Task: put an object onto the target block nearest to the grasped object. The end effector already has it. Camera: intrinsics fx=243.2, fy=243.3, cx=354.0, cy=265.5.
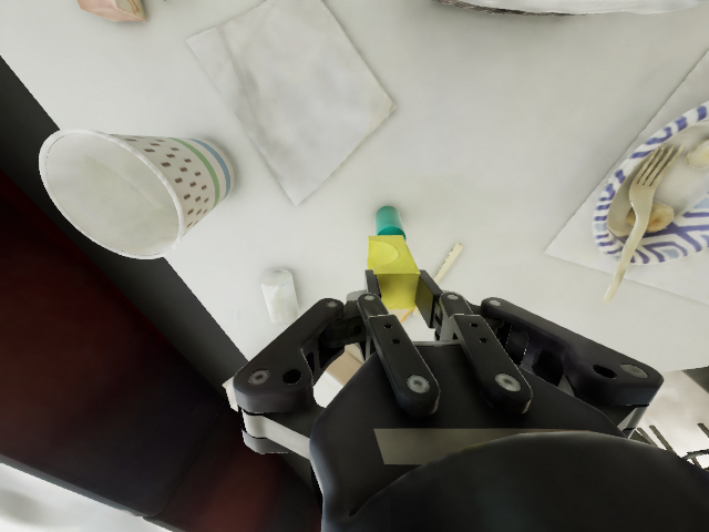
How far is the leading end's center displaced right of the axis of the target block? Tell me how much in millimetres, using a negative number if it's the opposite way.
-7
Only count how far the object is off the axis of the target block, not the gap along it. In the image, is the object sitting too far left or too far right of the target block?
Left
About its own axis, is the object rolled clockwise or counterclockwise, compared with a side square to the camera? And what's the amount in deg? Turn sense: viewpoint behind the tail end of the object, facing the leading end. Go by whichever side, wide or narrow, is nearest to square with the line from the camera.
Clockwise, 16.8 deg
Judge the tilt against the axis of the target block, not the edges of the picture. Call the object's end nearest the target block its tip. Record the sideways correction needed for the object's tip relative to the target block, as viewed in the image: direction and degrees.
Right, 4.0°
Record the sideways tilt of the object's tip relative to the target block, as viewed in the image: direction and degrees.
Left, 4.0°
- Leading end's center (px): (384,250)
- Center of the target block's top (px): (390,240)
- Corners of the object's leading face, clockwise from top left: (367,235), (402,235), (399,265), (367,265)
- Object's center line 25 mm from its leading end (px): (388,265)
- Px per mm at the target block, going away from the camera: 1.0
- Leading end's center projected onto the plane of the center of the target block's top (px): (383,241)
